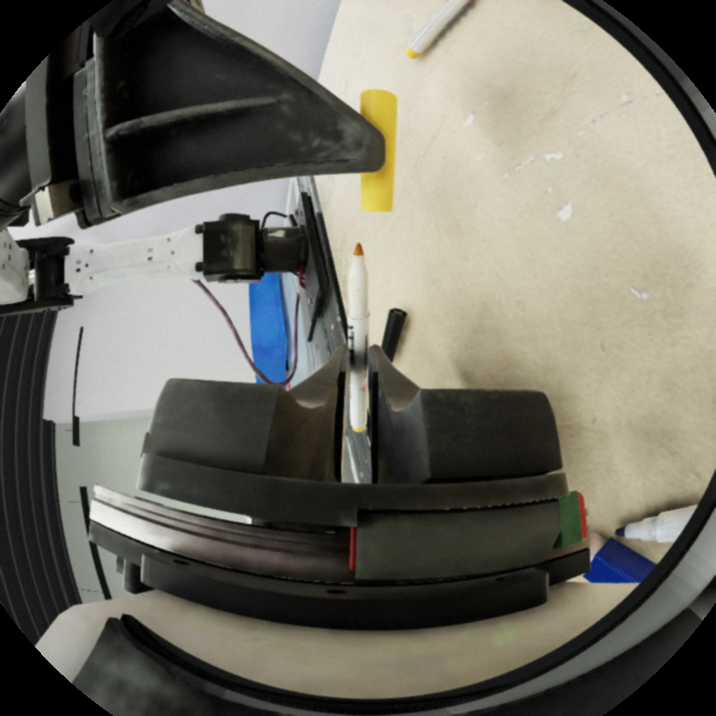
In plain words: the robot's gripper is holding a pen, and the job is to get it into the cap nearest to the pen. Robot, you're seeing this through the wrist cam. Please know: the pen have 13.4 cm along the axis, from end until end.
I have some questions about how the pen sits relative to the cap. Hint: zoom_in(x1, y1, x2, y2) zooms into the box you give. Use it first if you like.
zoom_in(320, 160, 480, 320)
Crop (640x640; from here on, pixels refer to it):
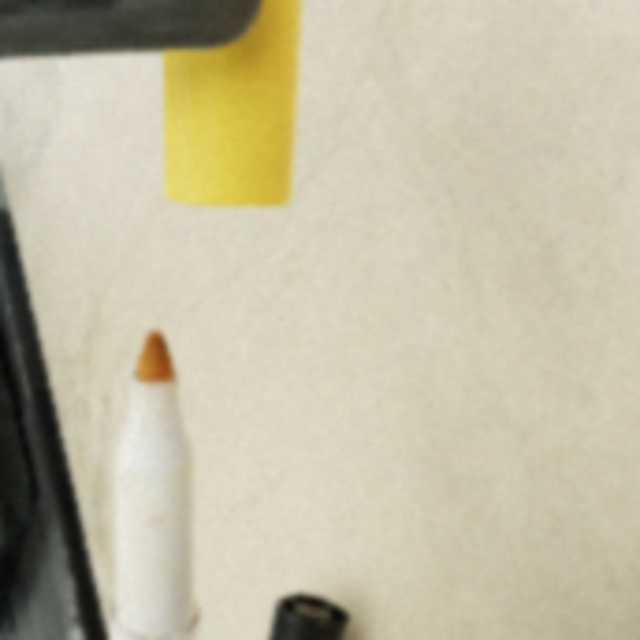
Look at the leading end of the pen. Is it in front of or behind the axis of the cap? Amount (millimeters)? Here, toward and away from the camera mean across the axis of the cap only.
Unclear from this view: somewhere between 2.0 mm in front and 9.0 mm behind. I'd look again from closer, or from another side.
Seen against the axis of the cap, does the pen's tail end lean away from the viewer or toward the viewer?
Away
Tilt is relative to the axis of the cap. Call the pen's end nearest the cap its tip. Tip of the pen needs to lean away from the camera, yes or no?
Yes
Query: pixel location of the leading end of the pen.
(155, 331)
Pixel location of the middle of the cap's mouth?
(228, 198)
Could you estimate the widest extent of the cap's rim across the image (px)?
110
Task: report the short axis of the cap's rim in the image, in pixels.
13
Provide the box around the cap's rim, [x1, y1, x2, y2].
[174, 192, 283, 206]
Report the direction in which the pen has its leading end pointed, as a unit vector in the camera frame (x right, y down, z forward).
[0.00, -0.67, -0.74]
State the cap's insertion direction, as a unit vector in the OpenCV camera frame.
[0.00, -0.81, -0.58]
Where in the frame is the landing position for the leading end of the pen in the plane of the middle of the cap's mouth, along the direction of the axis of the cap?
(155, 190)
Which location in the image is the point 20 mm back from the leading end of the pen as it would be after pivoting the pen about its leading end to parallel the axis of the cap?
(155, 527)
